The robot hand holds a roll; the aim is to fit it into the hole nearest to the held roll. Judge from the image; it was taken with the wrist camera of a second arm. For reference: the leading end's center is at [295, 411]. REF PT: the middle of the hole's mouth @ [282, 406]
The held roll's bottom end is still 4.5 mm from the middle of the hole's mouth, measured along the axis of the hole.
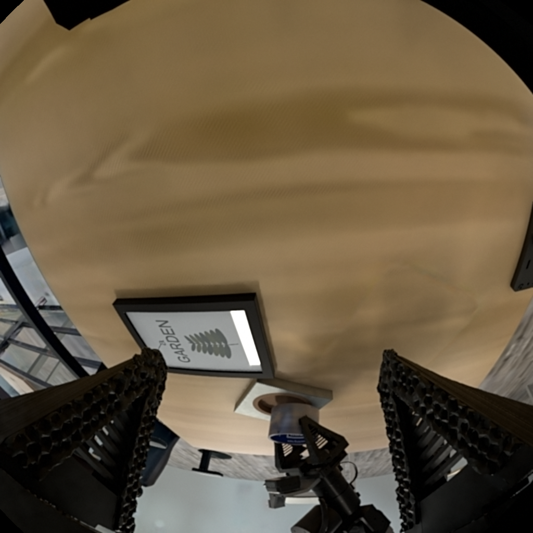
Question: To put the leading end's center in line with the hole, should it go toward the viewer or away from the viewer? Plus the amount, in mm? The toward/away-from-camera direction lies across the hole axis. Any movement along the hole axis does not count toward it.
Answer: Unclear from this view: probably between 25.0 mm toward and 7.0 mm toward. A closer look or another angle would help.
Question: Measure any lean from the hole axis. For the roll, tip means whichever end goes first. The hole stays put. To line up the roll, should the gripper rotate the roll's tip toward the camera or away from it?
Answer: Rotate the tip 4° away from the camera.
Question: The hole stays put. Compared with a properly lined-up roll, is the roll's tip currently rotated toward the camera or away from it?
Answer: The tip is rotated 4° toward the camera.
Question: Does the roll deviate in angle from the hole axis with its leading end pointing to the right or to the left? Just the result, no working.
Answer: right
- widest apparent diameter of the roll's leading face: 48 px
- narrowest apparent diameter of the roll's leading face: 16 px
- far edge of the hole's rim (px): [282, 415]
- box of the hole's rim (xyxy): [257, 395, 307, 415]
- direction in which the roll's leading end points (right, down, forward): [0.13, -0.59, 0.79]
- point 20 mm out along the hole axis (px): [281, 416]
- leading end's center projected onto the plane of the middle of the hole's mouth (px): [295, 409]
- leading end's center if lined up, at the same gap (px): [282, 408]
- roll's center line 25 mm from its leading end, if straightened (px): [295, 424]
